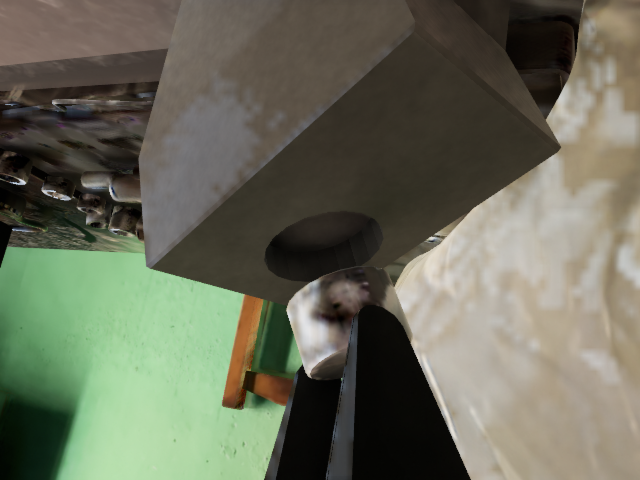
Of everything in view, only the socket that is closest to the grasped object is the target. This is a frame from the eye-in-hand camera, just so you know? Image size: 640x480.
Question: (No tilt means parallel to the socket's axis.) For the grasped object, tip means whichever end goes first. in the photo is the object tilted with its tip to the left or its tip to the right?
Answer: left
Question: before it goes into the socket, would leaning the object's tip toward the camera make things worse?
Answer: yes
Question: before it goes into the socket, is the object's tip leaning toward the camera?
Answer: yes
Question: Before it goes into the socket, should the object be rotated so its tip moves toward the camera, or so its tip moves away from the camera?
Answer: It should be rotated so its tip moves away from the camera.
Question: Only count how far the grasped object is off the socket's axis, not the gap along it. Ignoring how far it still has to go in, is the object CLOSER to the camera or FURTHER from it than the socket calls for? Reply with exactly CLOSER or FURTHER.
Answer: CLOSER
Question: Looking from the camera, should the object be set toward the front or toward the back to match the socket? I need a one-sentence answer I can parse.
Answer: It should be set toward the back.
